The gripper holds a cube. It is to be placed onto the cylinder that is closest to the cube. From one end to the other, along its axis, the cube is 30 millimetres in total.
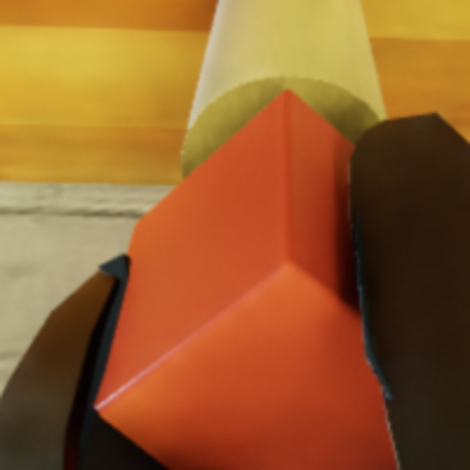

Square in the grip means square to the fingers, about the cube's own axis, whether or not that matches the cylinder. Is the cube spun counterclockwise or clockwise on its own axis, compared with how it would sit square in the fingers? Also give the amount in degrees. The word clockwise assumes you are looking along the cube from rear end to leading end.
counterclockwise, 12.5 degrees
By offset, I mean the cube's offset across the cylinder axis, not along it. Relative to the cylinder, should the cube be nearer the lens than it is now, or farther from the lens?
Nearer
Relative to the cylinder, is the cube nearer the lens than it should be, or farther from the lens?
Farther
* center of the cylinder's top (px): (288, 170)
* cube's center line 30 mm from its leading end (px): (288, 418)
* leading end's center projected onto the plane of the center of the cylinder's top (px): (289, 200)
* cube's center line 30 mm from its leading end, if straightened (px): (289, 420)
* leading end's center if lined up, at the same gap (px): (288, 191)
